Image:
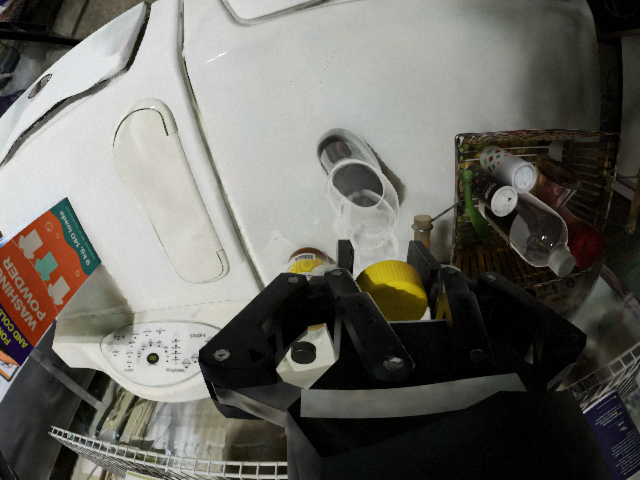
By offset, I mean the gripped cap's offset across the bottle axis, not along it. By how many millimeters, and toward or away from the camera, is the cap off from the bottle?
9.6 mm toward the camera.
